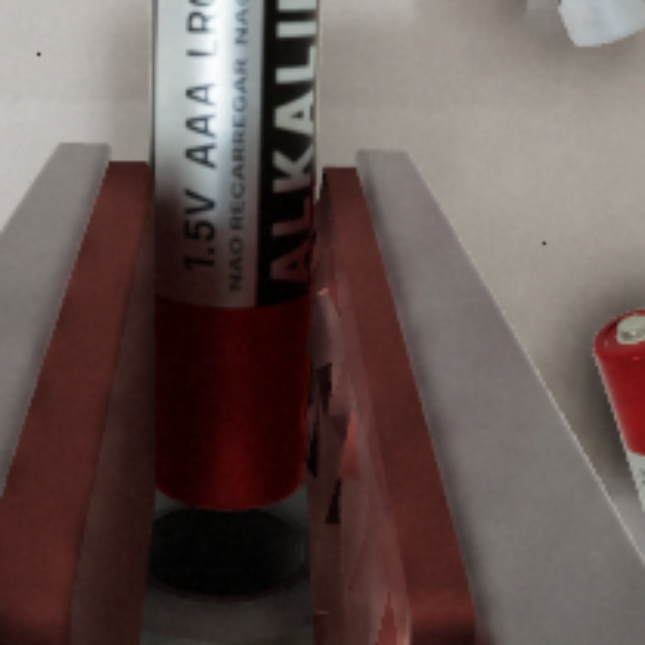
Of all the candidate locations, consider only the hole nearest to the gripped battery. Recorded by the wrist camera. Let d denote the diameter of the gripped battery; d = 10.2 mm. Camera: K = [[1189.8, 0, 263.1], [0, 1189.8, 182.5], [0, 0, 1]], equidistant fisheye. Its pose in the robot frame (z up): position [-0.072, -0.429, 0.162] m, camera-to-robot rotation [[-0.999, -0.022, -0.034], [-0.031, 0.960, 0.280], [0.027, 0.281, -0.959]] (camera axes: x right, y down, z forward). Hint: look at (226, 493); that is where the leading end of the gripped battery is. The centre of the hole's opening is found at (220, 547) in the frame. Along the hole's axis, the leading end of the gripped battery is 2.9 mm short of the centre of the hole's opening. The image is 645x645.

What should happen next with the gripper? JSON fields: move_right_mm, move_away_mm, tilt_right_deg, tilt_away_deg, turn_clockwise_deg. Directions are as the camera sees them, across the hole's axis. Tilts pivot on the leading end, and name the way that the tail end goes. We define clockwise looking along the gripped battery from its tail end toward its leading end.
{"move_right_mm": -0.3, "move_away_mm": -2.2, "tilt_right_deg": 0, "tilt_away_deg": -5, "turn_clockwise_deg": 0}
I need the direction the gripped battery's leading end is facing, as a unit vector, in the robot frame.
[0.00, 1.00, 0.08]
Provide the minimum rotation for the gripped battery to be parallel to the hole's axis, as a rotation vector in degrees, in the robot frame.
[-5, 0, 0]
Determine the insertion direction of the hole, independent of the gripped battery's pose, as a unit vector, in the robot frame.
[0.00, 1.00, 0.00]
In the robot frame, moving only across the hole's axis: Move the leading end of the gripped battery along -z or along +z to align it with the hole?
+z
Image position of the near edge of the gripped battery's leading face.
(226, 529)
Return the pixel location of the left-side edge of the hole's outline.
(136, 545)
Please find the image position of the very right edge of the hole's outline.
(304, 548)
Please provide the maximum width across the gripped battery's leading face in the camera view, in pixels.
152 px
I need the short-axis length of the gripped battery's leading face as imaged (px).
67 px
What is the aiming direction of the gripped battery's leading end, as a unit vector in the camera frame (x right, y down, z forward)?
[-0.02, 0.98, 0.20]
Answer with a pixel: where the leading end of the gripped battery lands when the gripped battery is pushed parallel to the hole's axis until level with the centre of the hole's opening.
(225, 529)
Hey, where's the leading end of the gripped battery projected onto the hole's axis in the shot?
(221, 510)
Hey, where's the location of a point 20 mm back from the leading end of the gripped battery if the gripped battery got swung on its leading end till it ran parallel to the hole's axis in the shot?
(232, 204)
